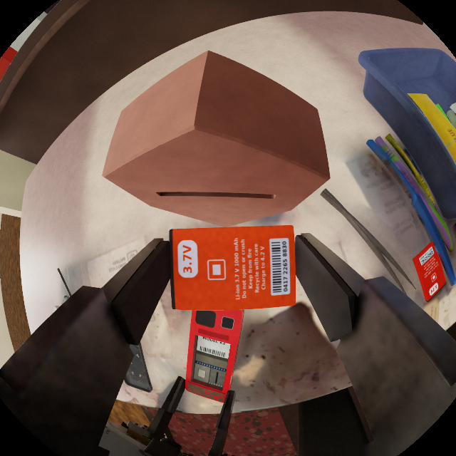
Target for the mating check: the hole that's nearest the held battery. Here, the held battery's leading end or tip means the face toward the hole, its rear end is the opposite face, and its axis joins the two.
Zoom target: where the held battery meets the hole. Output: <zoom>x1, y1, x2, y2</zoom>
<zoom>140, 120, 380, 360</zoom>
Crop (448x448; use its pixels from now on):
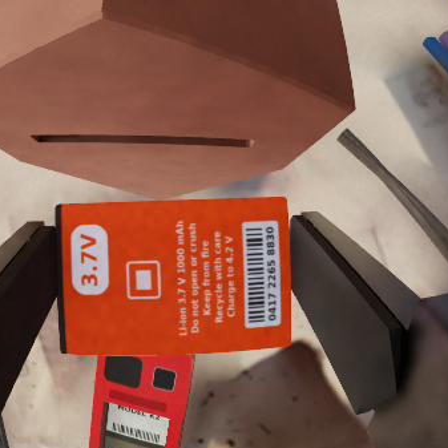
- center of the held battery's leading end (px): (171, 201)
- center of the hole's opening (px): (139, 139)
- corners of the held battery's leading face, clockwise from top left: (53, 203), (288, 195), (281, 198), (60, 206)
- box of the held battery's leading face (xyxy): [53, 195, 288, 206]
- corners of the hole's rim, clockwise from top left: (28, 135), (255, 140), (250, 147), (37, 142)
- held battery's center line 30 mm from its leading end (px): (175, 335)
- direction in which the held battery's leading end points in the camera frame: [-0.03, -0.99, 0.12]
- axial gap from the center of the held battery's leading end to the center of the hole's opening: 14 mm
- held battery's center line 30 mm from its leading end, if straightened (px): (165, 336)
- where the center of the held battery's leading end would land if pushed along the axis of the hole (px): (173, 139)

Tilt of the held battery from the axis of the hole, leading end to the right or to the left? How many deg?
left, 4 deg

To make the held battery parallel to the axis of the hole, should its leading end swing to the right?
yes

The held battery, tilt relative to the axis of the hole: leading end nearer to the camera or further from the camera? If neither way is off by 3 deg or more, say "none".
none

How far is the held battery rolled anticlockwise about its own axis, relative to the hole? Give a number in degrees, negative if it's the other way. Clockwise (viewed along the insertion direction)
-1

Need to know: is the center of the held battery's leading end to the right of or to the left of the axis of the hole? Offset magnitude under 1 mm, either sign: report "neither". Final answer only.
right
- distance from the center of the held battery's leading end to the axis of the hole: 8 mm
